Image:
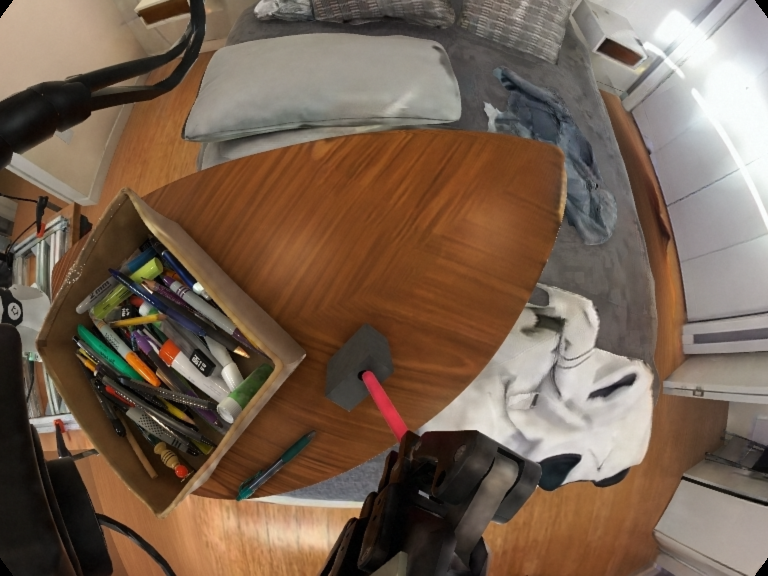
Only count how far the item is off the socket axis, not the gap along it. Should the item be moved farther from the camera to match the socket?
Yes
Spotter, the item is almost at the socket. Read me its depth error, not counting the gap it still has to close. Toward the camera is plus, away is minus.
+3.7 mm
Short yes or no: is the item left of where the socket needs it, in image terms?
No
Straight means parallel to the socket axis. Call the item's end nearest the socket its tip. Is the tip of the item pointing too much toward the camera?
Yes
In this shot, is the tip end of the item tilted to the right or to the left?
It's tilted to the left.
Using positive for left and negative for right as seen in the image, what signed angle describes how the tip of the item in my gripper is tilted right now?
18°
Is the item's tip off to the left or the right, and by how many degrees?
The left, 18°
